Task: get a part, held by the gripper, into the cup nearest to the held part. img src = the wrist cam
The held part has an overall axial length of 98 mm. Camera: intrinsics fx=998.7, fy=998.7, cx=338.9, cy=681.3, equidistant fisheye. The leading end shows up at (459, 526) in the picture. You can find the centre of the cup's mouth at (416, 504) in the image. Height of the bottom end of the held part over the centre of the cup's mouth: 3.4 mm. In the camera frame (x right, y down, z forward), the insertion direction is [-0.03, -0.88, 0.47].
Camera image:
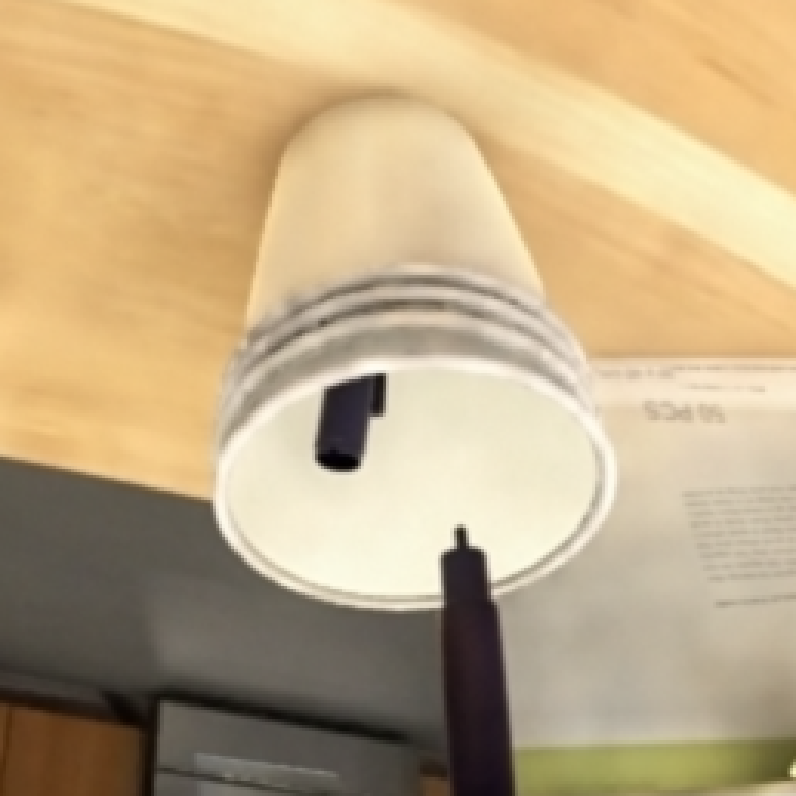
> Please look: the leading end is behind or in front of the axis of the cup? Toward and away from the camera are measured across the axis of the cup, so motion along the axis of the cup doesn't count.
Behind
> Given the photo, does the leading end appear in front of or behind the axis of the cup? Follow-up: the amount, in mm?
Behind, 3.9 mm
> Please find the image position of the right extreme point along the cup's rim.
(603, 486)
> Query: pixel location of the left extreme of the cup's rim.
(231, 526)
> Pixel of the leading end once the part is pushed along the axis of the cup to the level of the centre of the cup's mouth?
(458, 512)
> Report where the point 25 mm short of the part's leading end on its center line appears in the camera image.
(470, 640)
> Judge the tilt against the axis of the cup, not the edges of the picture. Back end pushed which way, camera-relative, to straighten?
Toward the camera.
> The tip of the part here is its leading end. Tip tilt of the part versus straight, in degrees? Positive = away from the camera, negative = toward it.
-4°
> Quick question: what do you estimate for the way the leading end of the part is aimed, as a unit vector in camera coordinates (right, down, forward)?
[-0.02, -0.91, 0.41]
